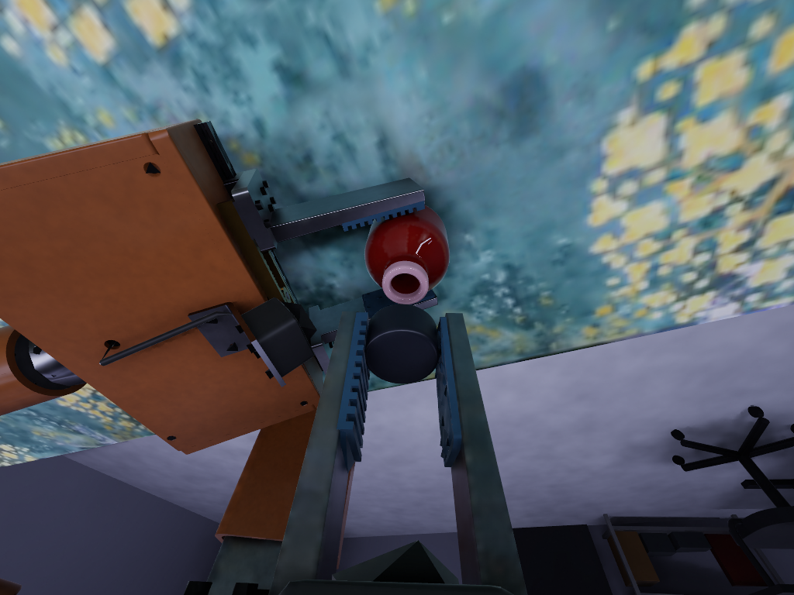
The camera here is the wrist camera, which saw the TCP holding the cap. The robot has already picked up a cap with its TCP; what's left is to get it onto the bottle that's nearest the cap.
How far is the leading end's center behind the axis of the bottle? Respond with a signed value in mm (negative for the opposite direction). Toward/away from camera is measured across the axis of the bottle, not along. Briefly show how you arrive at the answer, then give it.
Leading end at [402, 332], bottle at [404, 287]
Gap along the axis ≈ 32.7 mm
Pushed straight on, it lands at [405, 281]
Its miss has a component of 5.4 px toward the viewer
Scale that way ≈ 1.76 px/mm
Offset = 5.4 / 1.76 = 3.1 mm
So: -3.1
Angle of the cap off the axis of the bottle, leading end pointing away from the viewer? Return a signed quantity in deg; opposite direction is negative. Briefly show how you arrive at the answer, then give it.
If it were straight, the cap would be seen about 45° from end-on
It's seen about 39° from end-on
Its back end leans 45 - 39 = 6° toward the viewer, so its leading end points away from the viewer
So: +6
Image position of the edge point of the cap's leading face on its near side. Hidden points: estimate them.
[403, 303]
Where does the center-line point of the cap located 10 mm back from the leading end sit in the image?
[401, 351]
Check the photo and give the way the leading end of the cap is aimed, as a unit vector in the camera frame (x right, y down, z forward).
[0.03, -0.53, 0.85]
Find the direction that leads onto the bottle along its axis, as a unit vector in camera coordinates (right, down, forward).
[0.06, -0.62, 0.78]
